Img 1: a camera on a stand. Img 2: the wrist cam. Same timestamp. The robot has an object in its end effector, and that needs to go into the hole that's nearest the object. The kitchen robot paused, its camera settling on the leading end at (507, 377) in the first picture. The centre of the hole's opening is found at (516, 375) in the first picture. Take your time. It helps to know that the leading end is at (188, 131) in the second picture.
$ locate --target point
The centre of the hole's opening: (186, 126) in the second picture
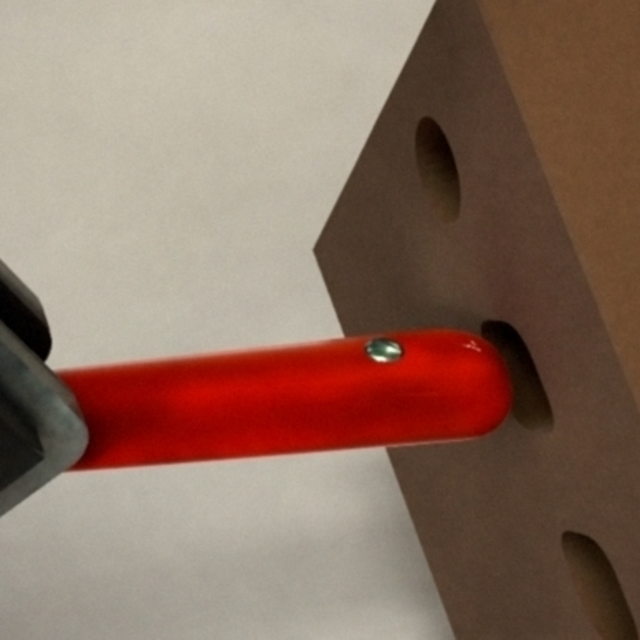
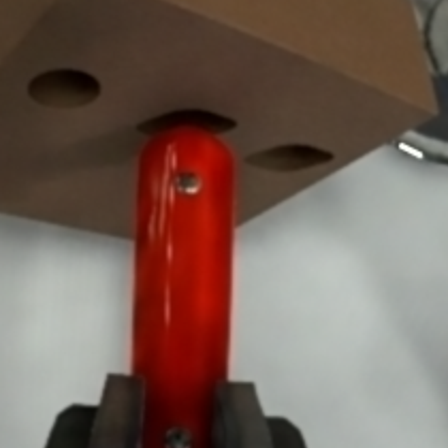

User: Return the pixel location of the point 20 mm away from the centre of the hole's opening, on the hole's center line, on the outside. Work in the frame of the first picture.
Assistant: (369, 415)

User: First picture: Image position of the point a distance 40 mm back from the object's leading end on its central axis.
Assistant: (197, 412)

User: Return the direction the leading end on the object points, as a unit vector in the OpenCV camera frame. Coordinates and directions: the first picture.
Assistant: [0.95, -0.09, 0.28]

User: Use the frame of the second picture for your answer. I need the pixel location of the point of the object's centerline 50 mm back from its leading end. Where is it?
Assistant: (180, 358)

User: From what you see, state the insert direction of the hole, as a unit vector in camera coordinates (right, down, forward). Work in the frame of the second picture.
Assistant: [-0.05, -0.93, 0.35]

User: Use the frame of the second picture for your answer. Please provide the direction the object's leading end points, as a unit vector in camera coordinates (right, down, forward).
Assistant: [0.05, -0.89, 0.45]

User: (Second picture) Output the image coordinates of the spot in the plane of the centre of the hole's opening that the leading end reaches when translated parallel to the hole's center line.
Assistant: (187, 125)

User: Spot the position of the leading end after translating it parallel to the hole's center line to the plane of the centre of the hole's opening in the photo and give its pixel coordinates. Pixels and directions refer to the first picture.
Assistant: (517, 374)

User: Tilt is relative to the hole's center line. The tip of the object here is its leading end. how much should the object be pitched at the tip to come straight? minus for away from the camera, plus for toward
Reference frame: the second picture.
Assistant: +6.4°

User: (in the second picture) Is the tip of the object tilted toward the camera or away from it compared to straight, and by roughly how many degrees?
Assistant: Away from the camera, 6.4°

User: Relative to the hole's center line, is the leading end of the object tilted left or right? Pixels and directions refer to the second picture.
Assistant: Right

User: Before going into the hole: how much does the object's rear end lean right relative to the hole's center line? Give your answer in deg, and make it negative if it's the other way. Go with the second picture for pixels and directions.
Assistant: -5.0
